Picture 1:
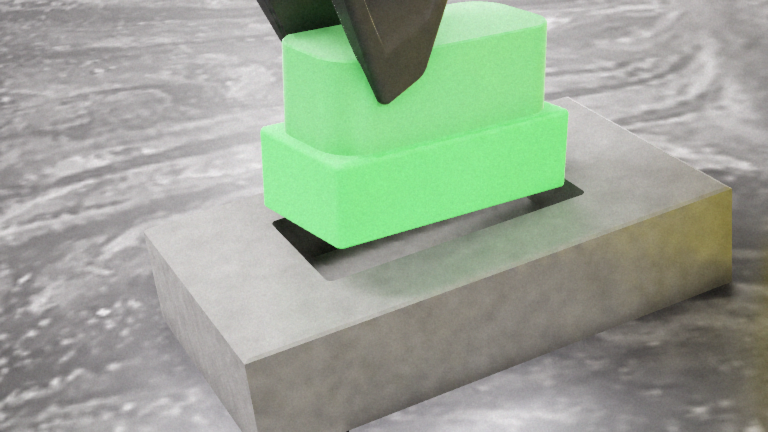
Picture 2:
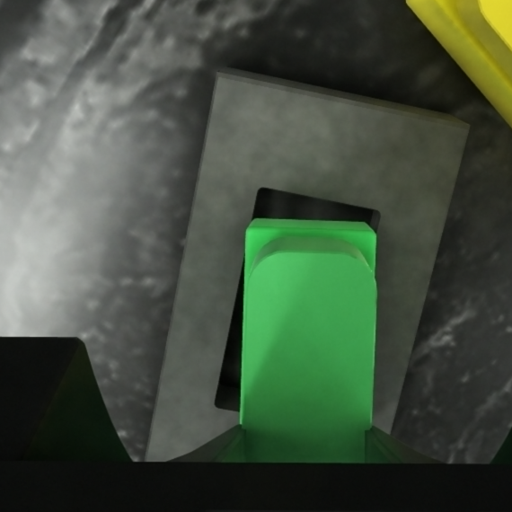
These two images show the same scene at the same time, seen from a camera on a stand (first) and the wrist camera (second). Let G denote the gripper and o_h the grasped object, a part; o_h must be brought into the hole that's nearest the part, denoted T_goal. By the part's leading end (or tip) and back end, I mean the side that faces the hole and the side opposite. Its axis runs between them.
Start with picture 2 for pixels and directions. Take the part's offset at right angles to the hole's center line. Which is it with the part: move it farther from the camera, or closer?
Move it closer to the camera, 4.6 mm.

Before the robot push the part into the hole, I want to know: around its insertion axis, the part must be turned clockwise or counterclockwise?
Clockwise

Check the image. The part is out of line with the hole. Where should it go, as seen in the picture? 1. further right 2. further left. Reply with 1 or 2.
2

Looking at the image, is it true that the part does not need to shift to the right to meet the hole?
Yes

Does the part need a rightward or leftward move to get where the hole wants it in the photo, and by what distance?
Leftward, 2.5 mm

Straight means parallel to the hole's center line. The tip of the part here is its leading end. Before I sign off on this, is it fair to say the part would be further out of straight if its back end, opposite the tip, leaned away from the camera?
No

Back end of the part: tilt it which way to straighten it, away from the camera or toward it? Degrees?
Away from the camera, 8.5°
